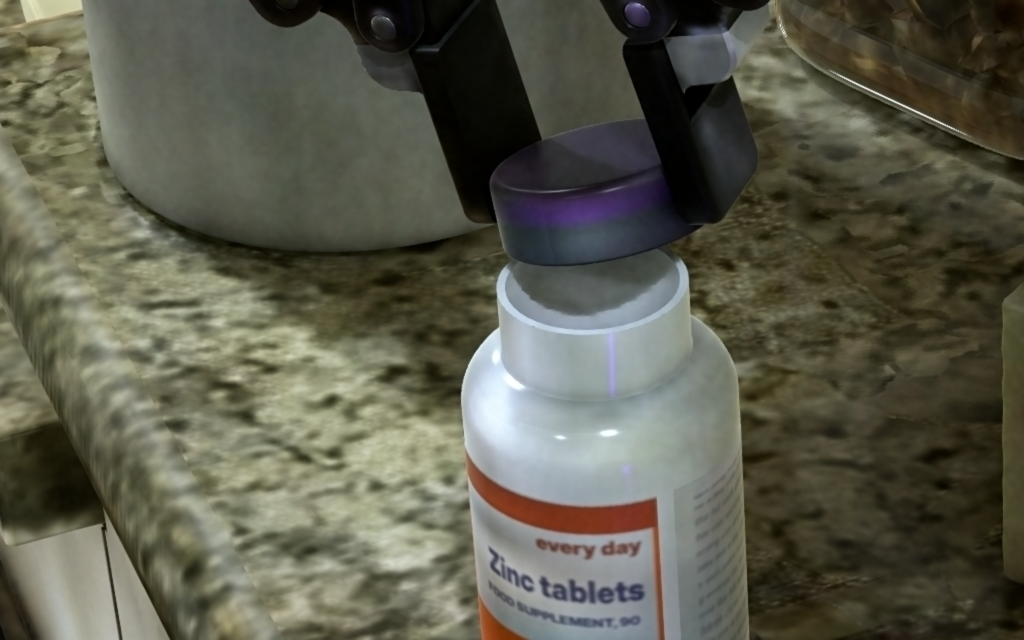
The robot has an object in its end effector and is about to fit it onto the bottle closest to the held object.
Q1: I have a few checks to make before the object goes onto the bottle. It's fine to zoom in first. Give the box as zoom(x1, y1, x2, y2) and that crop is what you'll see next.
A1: zoom(450, 10, 900, 460)
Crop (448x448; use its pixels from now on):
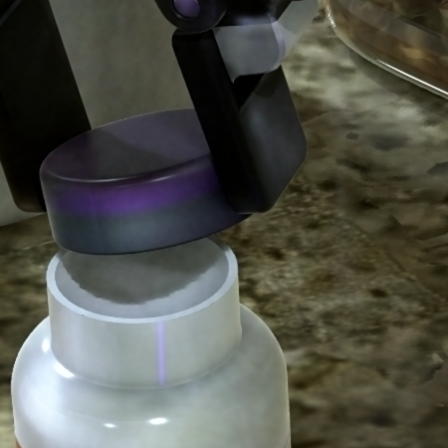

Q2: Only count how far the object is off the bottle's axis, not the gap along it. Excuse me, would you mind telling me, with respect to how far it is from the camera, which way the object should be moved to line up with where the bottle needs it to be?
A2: Nearer the camera

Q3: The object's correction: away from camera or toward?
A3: Toward the camera.

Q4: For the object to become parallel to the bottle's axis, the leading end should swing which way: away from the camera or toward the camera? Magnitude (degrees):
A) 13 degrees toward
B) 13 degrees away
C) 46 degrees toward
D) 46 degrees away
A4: B

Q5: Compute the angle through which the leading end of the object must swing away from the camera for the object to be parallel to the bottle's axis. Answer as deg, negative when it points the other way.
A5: 13

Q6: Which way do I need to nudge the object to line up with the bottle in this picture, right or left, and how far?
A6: Left, 4.2 mm

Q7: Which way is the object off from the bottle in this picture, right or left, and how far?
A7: Right, 4.2 mm

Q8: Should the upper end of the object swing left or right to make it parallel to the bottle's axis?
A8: right

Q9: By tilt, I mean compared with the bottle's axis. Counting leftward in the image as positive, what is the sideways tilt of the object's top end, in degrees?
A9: 8°
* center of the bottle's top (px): (141, 271)
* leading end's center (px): (161, 215)
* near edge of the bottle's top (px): (144, 323)
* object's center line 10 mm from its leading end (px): (150, 162)
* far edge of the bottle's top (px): (138, 220)
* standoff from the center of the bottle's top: 5.8 mm
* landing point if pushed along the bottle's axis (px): (163, 243)
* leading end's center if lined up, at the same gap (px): (139, 242)
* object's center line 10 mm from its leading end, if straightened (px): (158, 167)
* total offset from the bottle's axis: 9.9 mm
